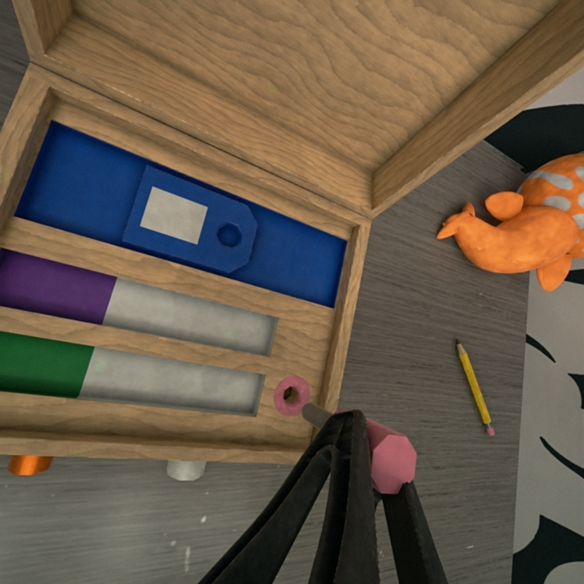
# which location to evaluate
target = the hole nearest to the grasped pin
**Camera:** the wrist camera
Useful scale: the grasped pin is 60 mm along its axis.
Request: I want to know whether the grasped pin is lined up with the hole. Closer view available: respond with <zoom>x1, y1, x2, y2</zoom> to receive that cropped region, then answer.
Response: <zoom>240, 340, 360, 460</zoom>
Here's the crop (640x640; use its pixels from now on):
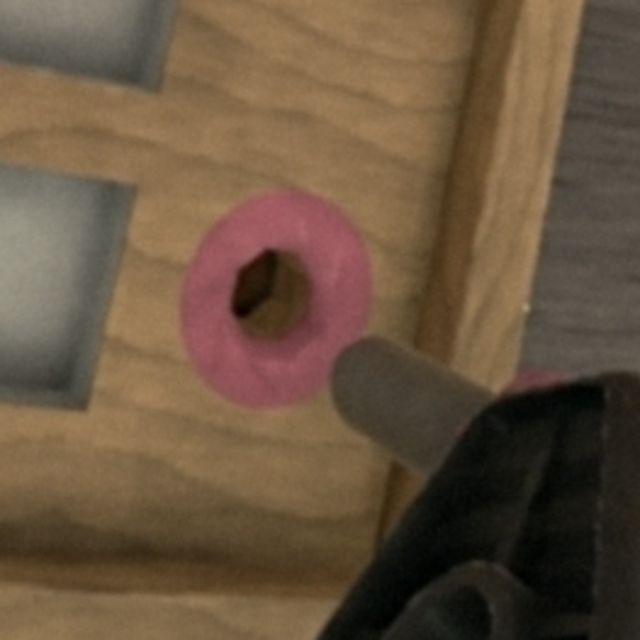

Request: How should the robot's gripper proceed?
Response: Swing the grasped pin's tail end 4° right and 4° down in the image, pivoting on its leading end. Shift the grasped pin 4.8 mm right and 1.1 mm down in the image. Then slide it straight in.

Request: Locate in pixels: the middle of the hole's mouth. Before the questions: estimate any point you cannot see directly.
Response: (279, 298)

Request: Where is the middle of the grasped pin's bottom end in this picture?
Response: (355, 372)

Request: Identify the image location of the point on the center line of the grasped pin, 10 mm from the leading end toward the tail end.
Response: (405, 403)

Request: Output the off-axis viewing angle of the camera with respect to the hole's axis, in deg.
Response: 29

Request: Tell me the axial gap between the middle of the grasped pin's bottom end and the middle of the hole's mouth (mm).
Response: 26.1

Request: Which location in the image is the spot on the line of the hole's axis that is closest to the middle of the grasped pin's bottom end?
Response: (403, 377)

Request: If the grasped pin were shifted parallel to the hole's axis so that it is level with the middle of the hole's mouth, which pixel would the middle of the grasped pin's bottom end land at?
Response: (236, 293)

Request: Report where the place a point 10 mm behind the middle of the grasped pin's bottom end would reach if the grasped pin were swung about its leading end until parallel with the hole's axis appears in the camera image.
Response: (412, 410)

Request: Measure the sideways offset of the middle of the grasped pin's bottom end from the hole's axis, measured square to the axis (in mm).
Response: 4.9
